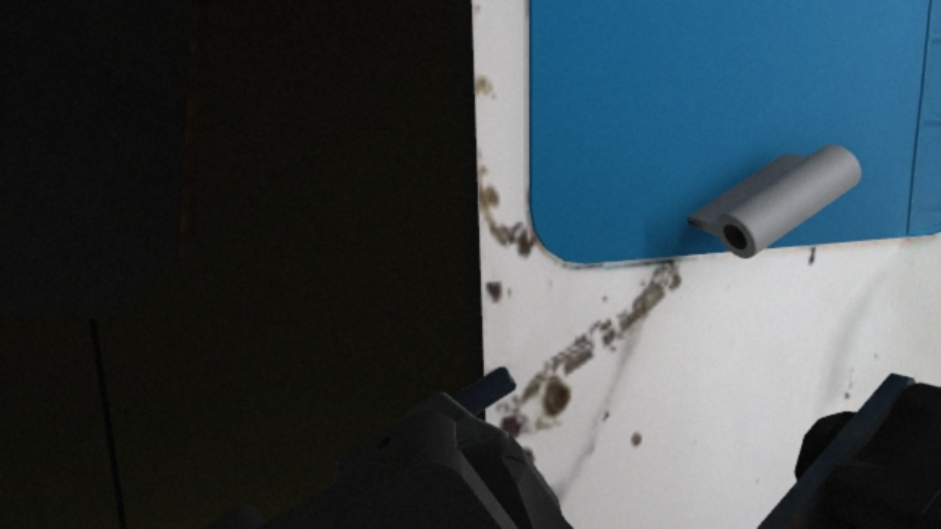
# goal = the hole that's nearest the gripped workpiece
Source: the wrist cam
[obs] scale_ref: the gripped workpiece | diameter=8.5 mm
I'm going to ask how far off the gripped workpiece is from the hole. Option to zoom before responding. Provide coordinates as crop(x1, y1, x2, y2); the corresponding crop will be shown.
crop(380, 140, 760, 520)
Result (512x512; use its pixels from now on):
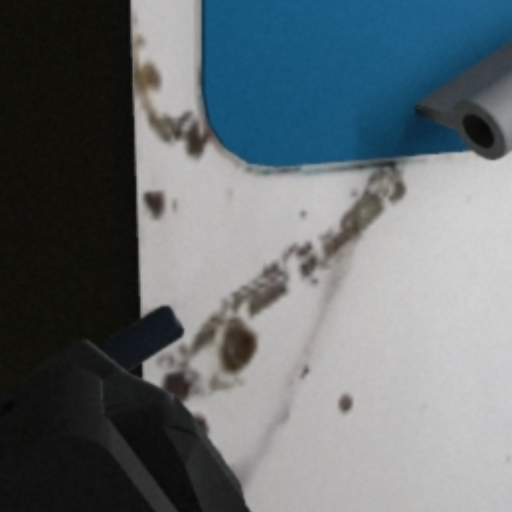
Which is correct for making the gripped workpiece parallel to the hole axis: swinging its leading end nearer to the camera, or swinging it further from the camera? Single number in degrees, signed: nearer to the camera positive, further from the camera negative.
-12
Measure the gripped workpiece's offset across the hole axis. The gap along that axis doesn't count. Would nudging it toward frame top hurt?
Yes
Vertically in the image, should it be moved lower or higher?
Lower
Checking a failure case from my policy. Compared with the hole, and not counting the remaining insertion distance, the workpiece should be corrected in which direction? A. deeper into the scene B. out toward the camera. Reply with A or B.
B
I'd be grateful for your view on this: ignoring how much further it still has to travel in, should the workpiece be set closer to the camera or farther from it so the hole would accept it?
closer
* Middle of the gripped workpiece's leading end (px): (177, 317)
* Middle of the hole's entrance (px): (478, 131)
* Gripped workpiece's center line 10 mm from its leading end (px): (140, 341)
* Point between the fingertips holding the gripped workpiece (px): (75, 372)
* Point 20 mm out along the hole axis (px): (415, 173)
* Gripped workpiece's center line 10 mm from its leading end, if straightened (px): (141, 342)
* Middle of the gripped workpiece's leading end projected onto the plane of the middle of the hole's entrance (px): (458, 127)
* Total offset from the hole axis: 6.9 mm
